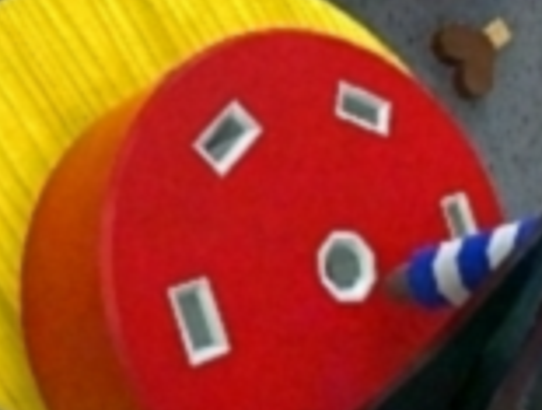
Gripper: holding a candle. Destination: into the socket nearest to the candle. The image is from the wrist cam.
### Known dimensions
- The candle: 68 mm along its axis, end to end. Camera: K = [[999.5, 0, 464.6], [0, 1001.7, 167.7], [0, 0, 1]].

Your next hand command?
Shift the candle 6.7 mm up in the image and 2.6 mm toward the camera. Then guide it straight in.

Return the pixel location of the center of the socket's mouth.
[347, 266]

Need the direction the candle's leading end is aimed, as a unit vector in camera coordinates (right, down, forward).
[-0.70, 0.24, 0.68]

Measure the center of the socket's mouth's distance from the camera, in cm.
20.8 cm

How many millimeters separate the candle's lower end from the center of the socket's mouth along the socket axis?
8.7 mm

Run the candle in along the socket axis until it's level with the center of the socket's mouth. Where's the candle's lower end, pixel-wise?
[365, 295]
